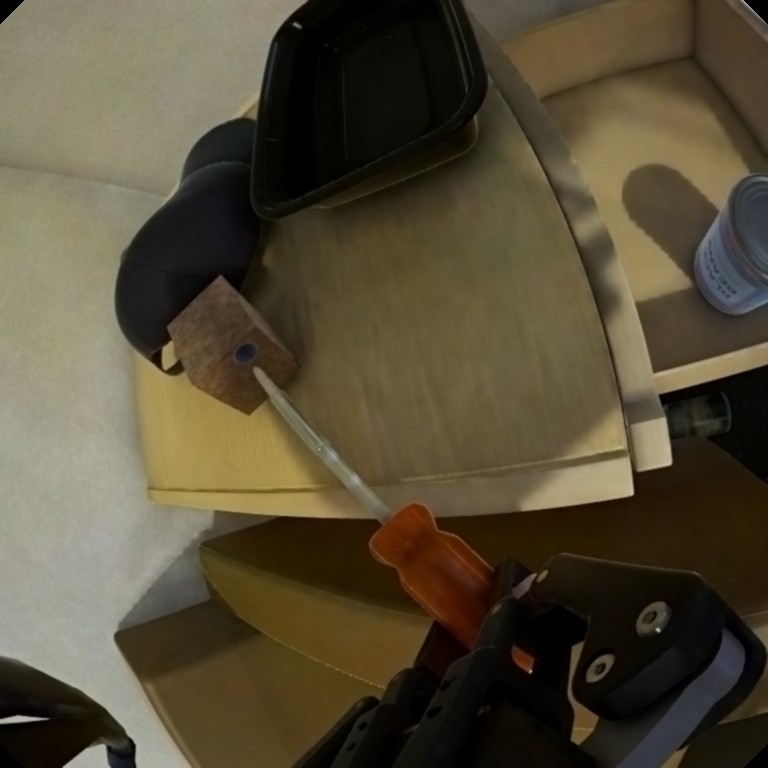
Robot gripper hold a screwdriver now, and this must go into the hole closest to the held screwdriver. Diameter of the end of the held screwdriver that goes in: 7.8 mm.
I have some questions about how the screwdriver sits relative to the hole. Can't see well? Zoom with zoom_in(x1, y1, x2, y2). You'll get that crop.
zoom_in(200, 300, 320, 420)
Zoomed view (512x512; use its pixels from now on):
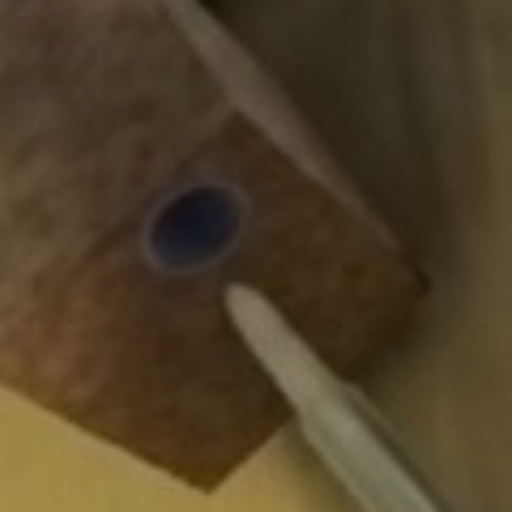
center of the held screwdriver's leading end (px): [230, 288]
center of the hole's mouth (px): [196, 228]
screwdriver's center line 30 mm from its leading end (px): [371, 458]
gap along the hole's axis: 15.9 mm
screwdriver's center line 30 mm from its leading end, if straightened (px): [350, 468]
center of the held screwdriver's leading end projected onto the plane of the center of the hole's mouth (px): [178, 206]
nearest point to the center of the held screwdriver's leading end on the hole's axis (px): [249, 309]

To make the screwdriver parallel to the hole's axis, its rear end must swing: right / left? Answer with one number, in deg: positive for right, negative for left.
-5

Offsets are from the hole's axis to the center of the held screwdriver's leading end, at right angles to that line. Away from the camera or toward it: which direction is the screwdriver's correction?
Away from the camera.
